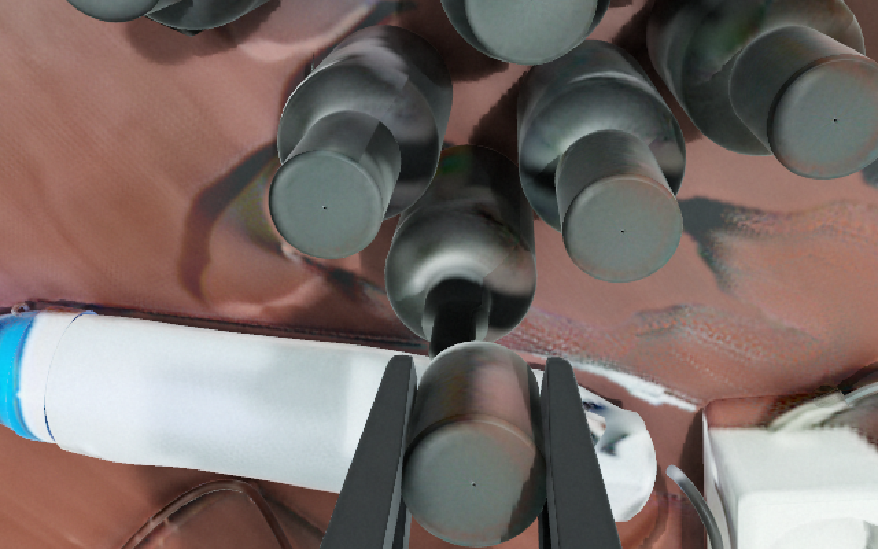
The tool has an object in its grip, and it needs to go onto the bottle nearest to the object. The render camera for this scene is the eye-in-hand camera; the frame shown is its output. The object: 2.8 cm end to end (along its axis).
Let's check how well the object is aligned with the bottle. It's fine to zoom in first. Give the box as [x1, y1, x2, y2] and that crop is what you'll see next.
[360, 229, 680, 549]
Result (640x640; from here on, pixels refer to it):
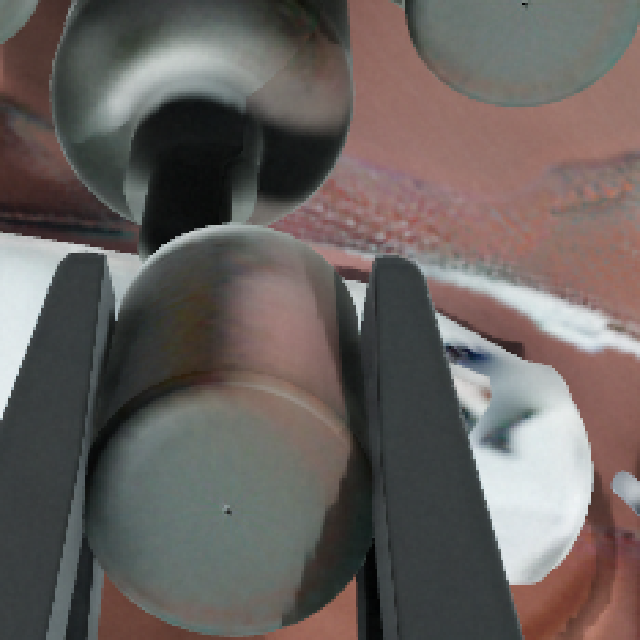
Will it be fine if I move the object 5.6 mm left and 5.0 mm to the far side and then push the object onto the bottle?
No. Swing the object's back end 8.9 degrees to the far side, pivoting on its leading end. Then make that move, and push it straight on.
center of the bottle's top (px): [183, 248]
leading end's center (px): [237, 334]
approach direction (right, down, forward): [0.08, -0.44, 0.90]
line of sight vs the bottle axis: 31.5 degrees
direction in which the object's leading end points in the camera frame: [0.07, -0.29, 0.95]
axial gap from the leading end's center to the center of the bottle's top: 21.3 mm
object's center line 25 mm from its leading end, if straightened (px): [226, 532]
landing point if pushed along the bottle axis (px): [244, 209]
